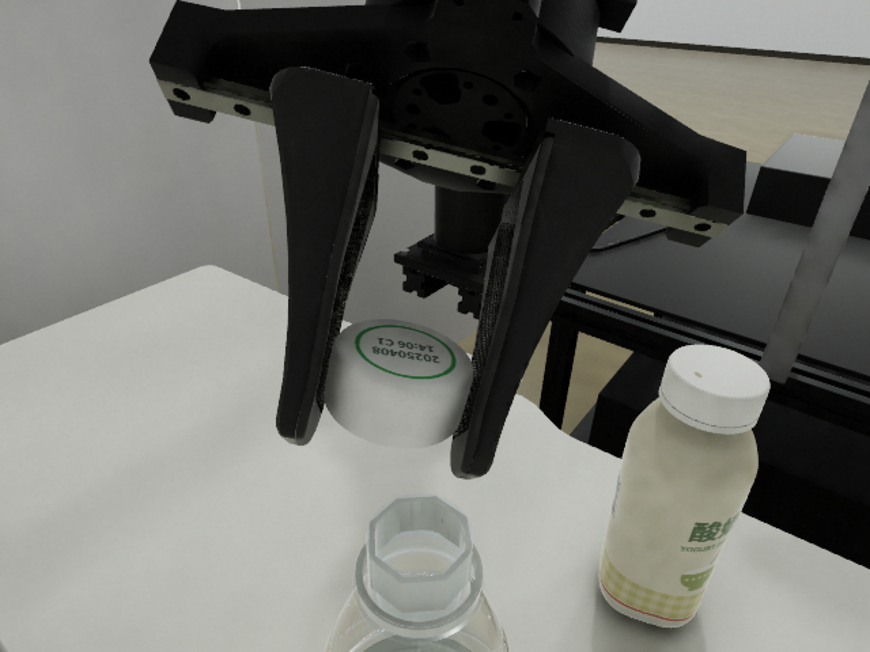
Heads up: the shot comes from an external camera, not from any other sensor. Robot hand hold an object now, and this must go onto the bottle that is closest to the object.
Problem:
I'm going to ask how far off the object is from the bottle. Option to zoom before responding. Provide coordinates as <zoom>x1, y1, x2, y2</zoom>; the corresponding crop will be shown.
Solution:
<zoom>240, 282, 610, 652</zoom>
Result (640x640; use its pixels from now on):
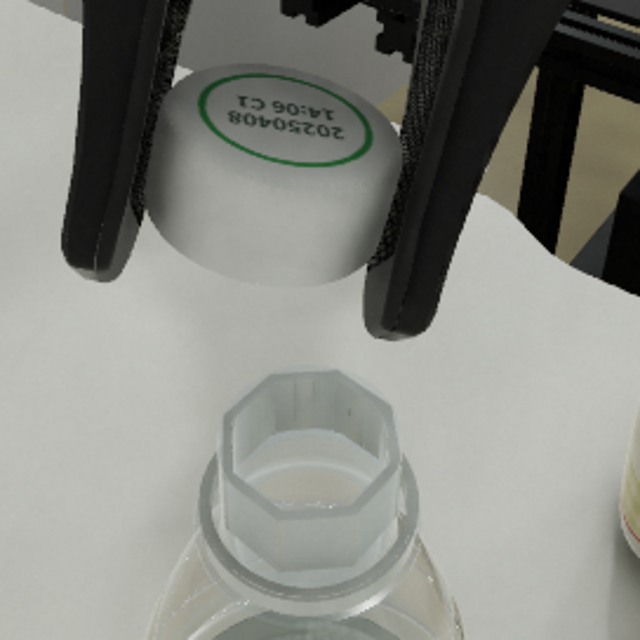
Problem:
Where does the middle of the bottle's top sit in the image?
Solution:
(309, 435)
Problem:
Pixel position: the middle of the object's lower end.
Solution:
(263, 210)
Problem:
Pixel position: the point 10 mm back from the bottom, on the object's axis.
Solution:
(279, 146)
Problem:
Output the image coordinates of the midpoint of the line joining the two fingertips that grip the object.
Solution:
(244, 293)
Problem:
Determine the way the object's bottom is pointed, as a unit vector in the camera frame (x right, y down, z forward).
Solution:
[-0.23, 0.87, 0.43]
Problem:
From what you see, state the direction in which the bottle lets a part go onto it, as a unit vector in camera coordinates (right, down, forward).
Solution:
[-0.02, 0.85, 0.52]
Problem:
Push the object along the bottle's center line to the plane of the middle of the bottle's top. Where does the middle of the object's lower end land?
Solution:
(267, 368)
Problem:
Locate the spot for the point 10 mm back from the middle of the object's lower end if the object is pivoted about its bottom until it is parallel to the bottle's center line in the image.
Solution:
(262, 148)
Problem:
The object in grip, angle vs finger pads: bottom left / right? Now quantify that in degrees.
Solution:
0°
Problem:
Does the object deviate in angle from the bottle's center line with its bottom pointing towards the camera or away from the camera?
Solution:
Towards
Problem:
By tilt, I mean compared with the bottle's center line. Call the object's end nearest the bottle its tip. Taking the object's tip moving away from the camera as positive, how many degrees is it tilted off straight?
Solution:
-5°
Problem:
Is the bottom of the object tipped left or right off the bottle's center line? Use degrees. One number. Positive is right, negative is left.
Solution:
-12
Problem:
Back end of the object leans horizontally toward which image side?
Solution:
Right
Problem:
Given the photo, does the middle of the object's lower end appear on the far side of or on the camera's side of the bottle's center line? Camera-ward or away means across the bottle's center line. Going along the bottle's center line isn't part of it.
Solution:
Far side
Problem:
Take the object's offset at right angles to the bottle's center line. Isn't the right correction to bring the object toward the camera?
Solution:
Yes
